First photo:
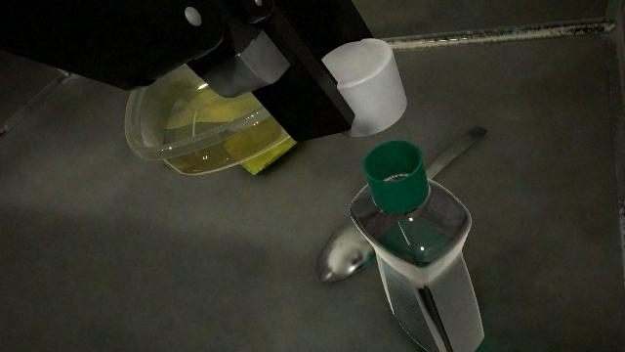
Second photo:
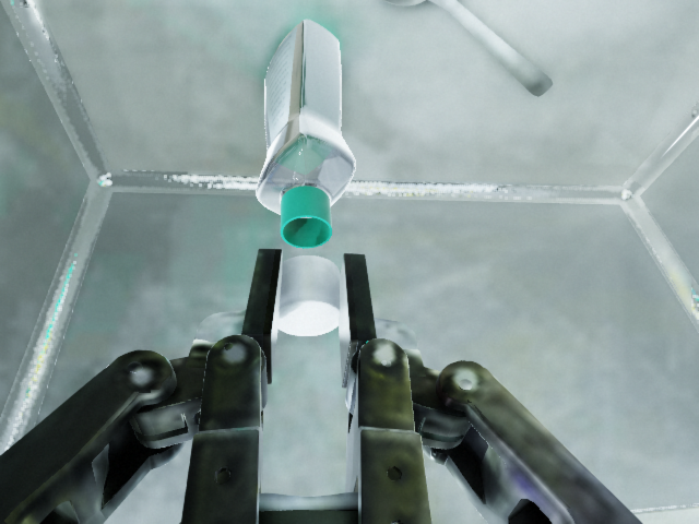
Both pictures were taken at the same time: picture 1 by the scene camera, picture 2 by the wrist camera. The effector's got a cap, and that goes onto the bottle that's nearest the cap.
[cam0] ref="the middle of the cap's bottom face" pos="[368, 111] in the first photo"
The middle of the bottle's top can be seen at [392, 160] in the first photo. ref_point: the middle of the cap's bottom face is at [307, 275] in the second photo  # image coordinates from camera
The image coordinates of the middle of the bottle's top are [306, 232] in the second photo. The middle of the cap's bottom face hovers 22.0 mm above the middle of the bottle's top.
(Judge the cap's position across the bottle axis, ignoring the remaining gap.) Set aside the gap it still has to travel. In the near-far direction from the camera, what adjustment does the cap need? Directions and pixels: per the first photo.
Move it nearer the camera.

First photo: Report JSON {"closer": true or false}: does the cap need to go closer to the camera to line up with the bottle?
{"closer": true}

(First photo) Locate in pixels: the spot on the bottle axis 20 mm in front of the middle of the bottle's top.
[379, 115]

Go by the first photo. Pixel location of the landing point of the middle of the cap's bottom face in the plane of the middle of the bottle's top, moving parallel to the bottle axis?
[383, 161]

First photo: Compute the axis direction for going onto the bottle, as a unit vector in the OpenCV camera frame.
[0.31, 0.68, 0.67]

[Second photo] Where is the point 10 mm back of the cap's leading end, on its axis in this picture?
[307, 299]

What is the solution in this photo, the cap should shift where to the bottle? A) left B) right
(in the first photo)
B

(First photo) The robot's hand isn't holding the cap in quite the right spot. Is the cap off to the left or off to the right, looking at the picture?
It's off to the left.

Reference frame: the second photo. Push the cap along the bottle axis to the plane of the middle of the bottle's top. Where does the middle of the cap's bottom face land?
[305, 228]
